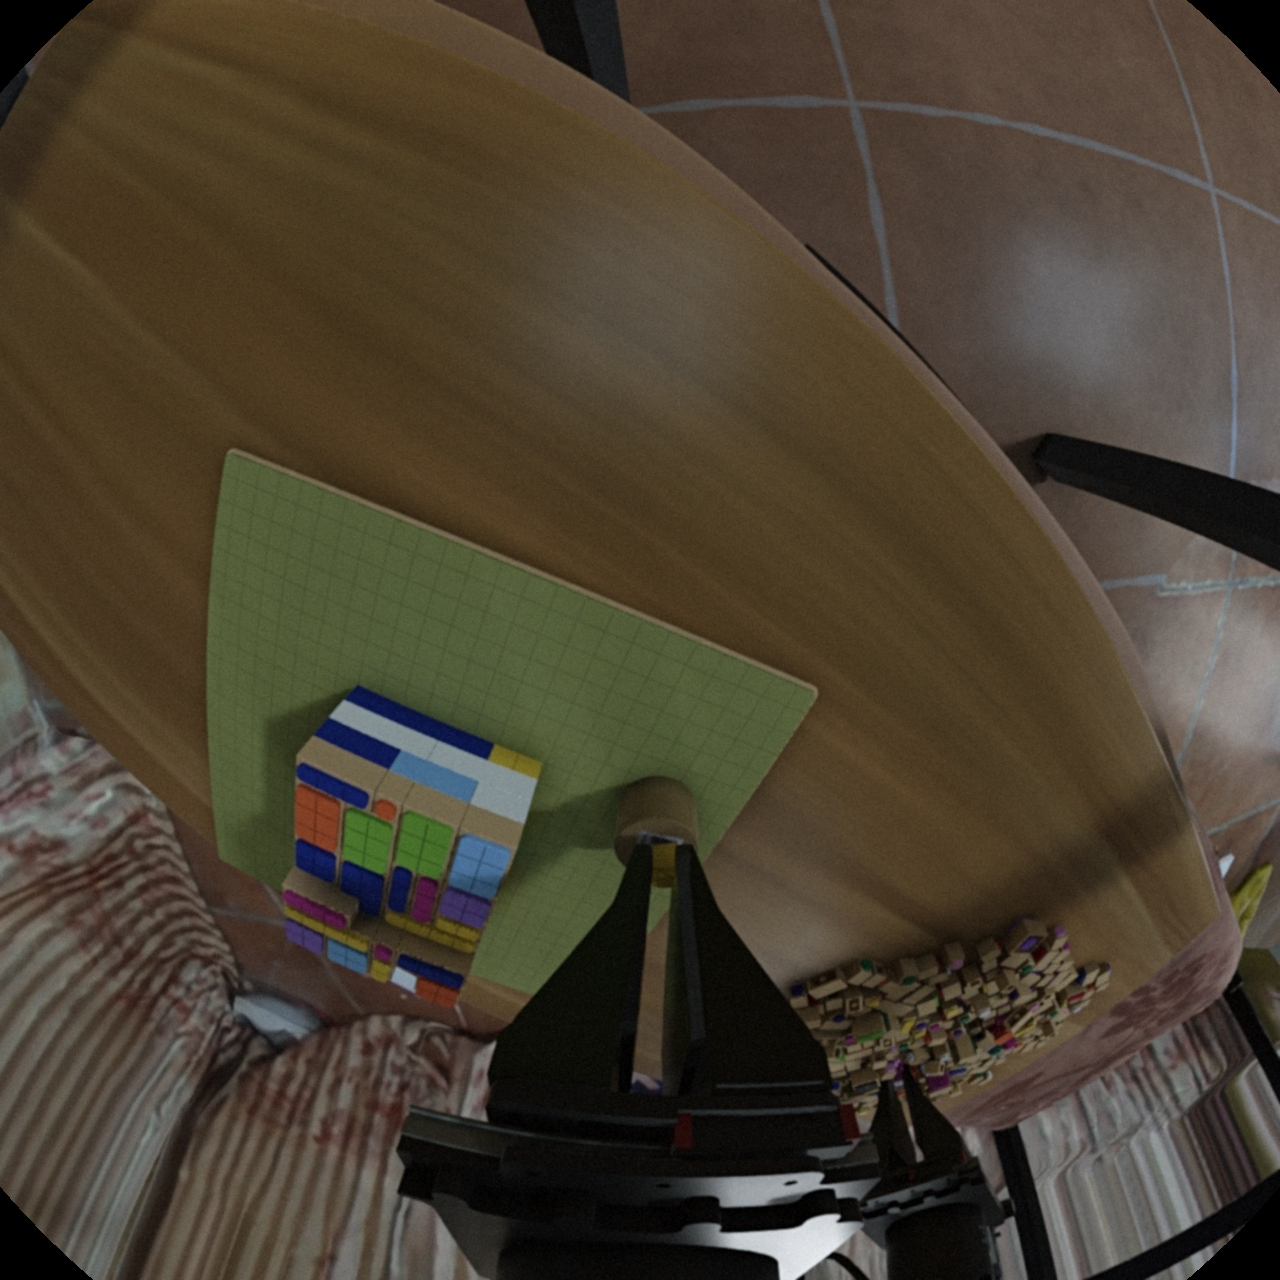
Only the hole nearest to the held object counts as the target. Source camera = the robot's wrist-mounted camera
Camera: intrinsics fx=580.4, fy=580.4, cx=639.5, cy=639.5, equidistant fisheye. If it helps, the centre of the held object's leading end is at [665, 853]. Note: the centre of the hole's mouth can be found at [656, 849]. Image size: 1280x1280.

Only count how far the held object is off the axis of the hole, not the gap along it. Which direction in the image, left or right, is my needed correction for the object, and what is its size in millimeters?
Left, 2.8 mm

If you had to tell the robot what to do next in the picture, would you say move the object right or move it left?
I'd say move it left.

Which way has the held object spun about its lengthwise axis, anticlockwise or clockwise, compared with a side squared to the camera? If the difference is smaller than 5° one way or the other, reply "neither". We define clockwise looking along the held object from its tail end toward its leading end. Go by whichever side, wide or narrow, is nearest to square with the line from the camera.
anticlockwise

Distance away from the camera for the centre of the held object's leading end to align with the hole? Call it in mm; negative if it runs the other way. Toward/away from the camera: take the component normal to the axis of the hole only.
+0.7

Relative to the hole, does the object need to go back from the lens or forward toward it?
Back from the lens, 0.7 mm.

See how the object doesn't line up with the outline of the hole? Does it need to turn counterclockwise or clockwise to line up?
clockwise

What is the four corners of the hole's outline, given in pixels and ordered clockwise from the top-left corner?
[643, 834], [678, 841], [667, 864], [634, 857]

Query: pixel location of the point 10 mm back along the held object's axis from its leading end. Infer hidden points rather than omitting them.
[664, 878]

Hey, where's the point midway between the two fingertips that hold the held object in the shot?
[662, 880]

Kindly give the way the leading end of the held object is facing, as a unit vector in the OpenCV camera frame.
[0.05, -0.41, 0.91]

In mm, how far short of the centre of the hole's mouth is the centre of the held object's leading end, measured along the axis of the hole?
2.2 mm

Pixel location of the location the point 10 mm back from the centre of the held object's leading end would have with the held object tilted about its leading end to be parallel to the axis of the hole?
[665, 878]

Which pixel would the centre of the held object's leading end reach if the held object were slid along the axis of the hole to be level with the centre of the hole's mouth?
[665, 848]
